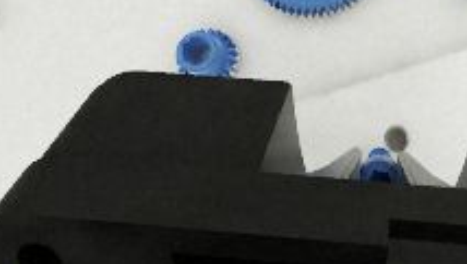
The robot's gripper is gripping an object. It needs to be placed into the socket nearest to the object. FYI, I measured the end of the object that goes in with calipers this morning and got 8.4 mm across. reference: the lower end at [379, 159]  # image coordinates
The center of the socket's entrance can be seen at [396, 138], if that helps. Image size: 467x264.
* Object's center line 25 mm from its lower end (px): [377, 179]
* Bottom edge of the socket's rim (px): [397, 152]
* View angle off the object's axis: 12°
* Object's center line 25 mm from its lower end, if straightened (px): [379, 159]
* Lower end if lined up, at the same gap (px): [397, 137]
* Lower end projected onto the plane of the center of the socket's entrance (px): [379, 159]
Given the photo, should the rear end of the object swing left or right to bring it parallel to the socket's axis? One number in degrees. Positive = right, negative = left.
+1
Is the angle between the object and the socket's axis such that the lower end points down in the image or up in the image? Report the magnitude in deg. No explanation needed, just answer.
Up, 12°
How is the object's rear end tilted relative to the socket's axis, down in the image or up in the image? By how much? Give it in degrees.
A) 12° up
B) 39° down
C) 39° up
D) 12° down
D
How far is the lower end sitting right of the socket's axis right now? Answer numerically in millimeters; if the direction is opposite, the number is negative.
-6.3
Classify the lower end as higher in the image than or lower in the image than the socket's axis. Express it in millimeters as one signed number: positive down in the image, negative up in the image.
+6.8
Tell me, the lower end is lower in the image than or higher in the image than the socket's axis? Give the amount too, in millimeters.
Lower, 6.8 mm
